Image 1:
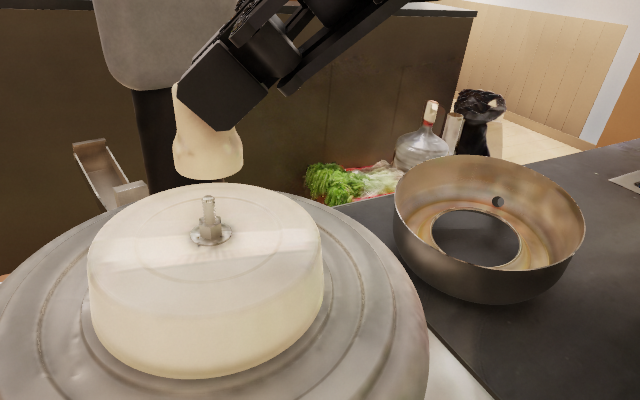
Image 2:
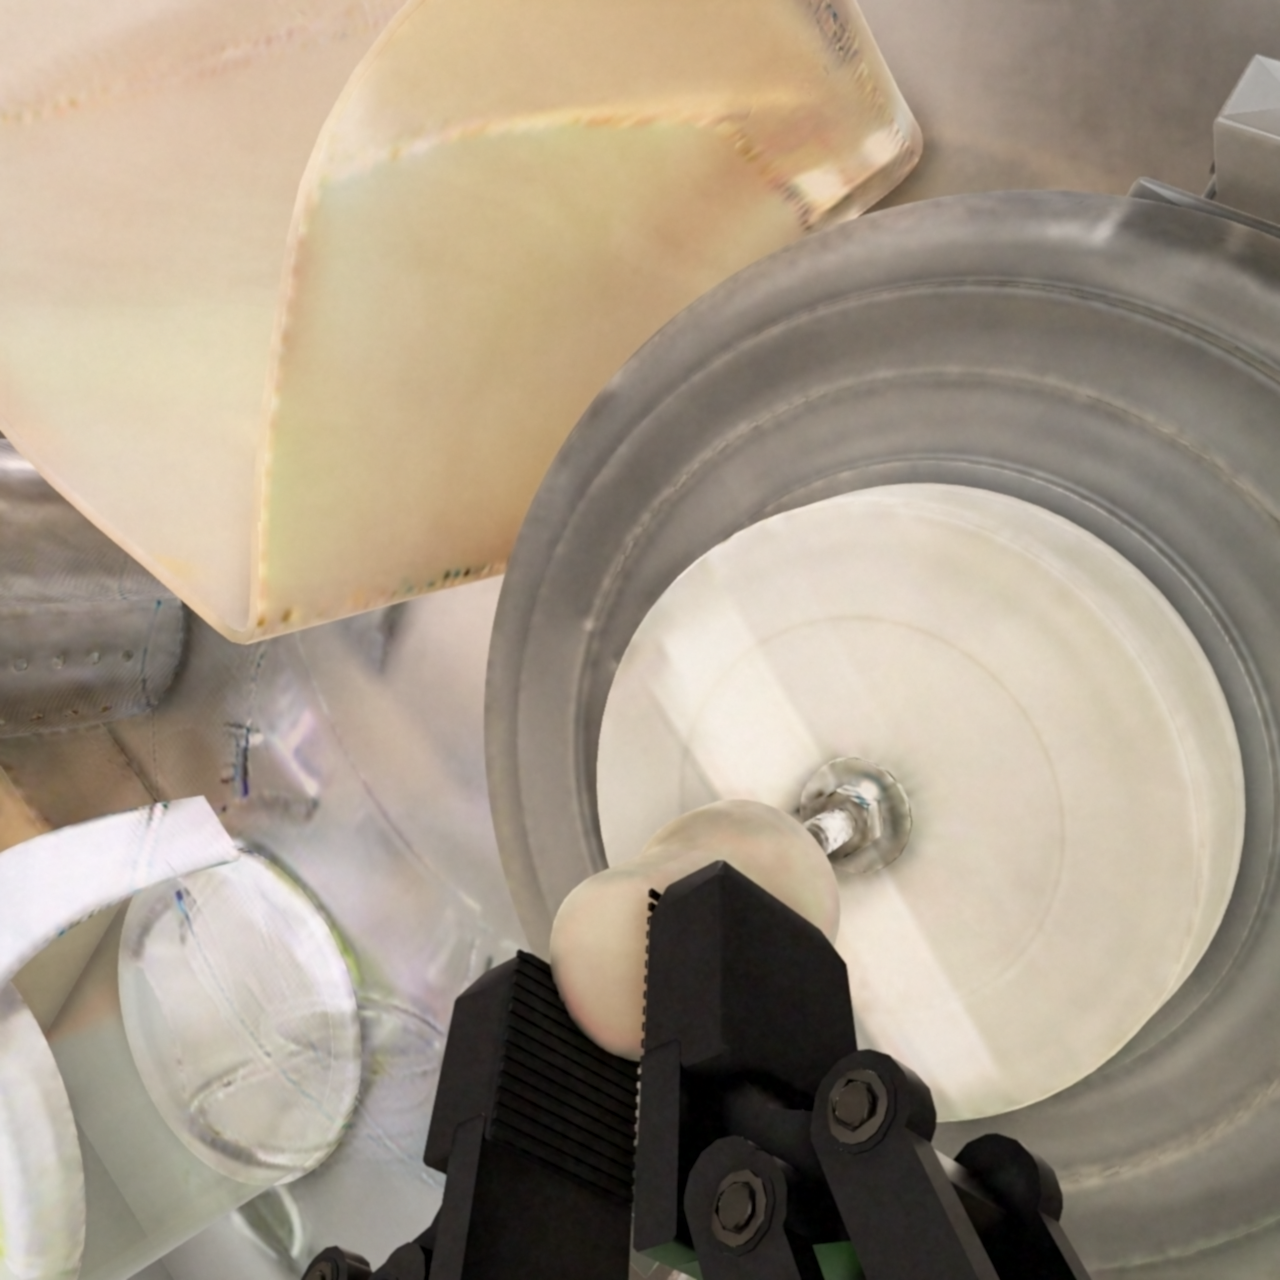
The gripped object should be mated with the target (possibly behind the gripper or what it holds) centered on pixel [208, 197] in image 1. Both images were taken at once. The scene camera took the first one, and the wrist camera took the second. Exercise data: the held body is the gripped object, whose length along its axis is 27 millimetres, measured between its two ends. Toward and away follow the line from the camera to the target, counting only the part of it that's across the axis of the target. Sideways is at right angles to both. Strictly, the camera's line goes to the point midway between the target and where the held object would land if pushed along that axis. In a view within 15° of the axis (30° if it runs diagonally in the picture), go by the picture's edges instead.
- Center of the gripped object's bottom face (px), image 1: [209, 165]
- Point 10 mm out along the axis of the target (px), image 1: [206, 172]
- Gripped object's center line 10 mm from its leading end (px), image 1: [207, 137]
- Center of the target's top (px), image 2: [808, 842]
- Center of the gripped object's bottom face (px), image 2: [748, 896]
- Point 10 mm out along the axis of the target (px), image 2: [775, 862]
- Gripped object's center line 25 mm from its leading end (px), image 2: [633, 963]
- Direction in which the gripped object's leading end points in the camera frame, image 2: [0.51, -0.06, 0.86]
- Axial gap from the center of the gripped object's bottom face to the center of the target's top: 14.2 mm
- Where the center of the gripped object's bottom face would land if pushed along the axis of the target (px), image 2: [798, 865]
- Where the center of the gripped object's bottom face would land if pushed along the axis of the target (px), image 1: [212, 201]
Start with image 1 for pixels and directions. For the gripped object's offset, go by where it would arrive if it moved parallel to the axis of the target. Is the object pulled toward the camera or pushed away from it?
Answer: pulled
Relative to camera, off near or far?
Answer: Near
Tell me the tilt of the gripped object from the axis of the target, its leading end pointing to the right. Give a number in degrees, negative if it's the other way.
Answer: +0.8
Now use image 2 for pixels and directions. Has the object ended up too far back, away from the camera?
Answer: Yes
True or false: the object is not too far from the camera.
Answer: False
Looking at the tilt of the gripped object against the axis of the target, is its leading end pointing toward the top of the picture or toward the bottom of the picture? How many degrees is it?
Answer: Down, 0.8°
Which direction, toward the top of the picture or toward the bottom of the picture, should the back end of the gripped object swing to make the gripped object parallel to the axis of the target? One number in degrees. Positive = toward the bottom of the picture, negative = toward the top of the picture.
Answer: +0.8
